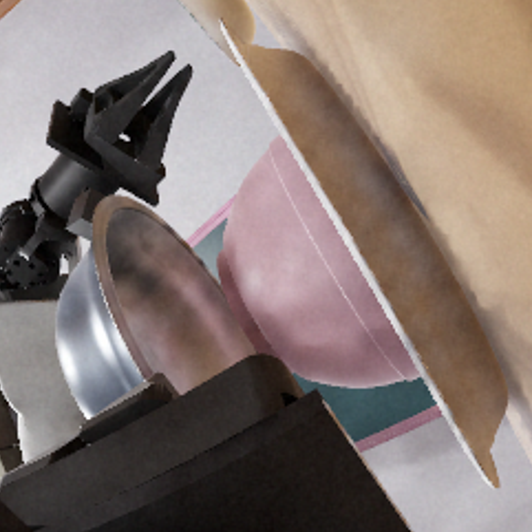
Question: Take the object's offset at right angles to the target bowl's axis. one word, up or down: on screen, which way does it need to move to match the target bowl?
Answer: down

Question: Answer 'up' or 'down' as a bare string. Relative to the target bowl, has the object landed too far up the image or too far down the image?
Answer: up

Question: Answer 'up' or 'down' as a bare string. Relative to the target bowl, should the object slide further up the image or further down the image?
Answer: down

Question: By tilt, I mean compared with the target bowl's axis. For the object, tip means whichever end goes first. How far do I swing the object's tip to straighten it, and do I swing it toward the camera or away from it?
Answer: 4°, toward the camera

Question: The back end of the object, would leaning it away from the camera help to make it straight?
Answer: Yes

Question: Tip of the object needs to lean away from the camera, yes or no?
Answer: No

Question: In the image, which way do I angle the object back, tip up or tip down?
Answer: Tip down
